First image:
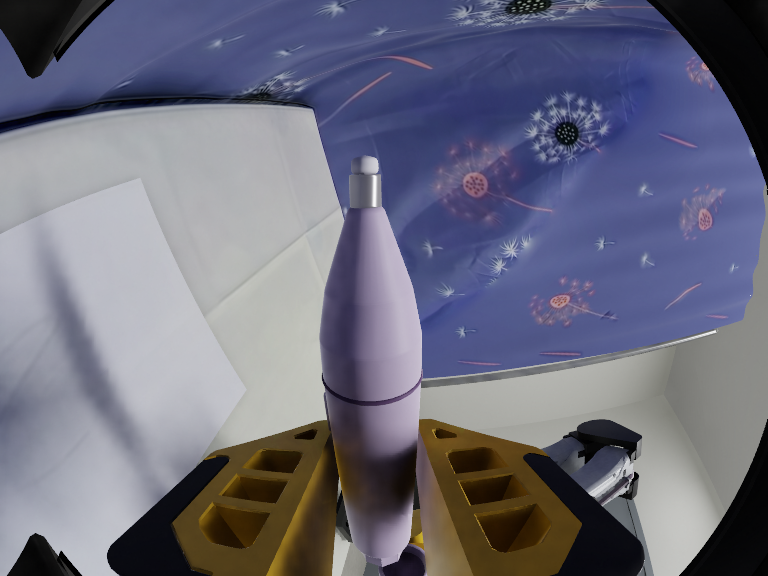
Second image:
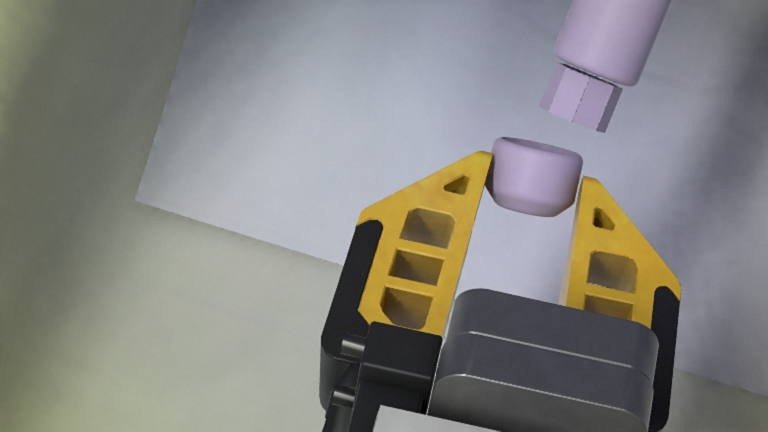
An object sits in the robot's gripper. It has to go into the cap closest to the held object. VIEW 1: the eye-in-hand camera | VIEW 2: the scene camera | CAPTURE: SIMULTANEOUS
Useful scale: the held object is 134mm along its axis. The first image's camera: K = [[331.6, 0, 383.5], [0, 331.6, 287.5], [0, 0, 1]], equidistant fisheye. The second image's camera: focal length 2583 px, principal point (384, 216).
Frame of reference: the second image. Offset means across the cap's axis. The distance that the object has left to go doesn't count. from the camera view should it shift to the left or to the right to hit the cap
to the left

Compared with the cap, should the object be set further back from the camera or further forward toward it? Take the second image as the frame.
Further forward

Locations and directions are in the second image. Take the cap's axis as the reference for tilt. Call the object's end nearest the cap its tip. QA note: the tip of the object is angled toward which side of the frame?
Left

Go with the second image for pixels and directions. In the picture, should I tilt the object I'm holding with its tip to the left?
No
